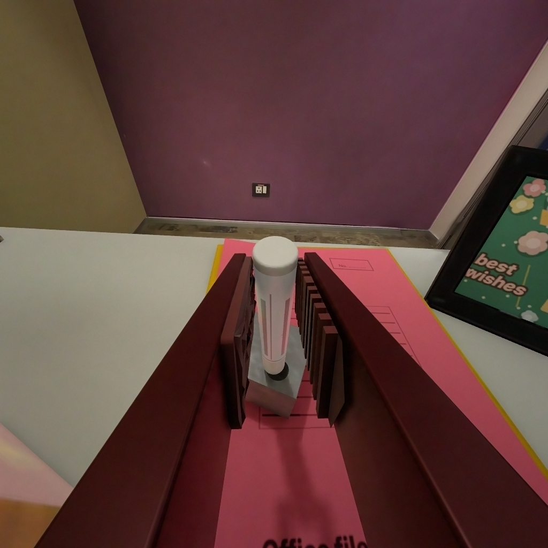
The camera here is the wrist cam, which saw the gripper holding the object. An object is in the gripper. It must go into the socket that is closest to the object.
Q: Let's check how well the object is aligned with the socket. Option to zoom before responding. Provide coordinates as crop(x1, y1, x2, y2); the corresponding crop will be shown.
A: crop(220, 310, 320, 410)
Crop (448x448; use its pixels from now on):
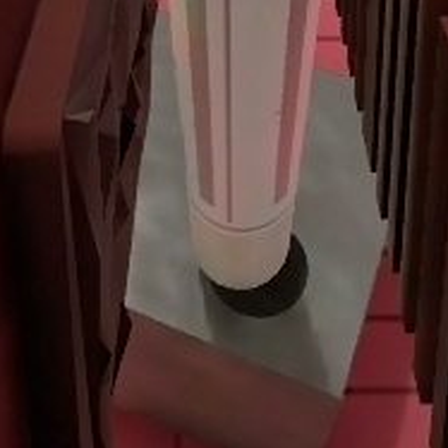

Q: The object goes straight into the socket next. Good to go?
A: Not yet. Swing the object's top 3° to the right and 8° away from the viewer, pivoting on its bottom. Move the object 3 mm to the right and 1 mm toward the viewer. Then push it straight in.
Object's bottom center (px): x=241, y=240
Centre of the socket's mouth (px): x=258, y=265
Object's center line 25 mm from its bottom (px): x=241, y=177
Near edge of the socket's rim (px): x=248, y=316
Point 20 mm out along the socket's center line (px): x=271, y=201
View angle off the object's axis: 18°
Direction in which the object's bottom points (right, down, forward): [-0.01, 0.64, 0.77]
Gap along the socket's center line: 4 mm
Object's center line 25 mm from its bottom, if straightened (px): x=255, y=153
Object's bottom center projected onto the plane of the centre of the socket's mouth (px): x=238, y=253
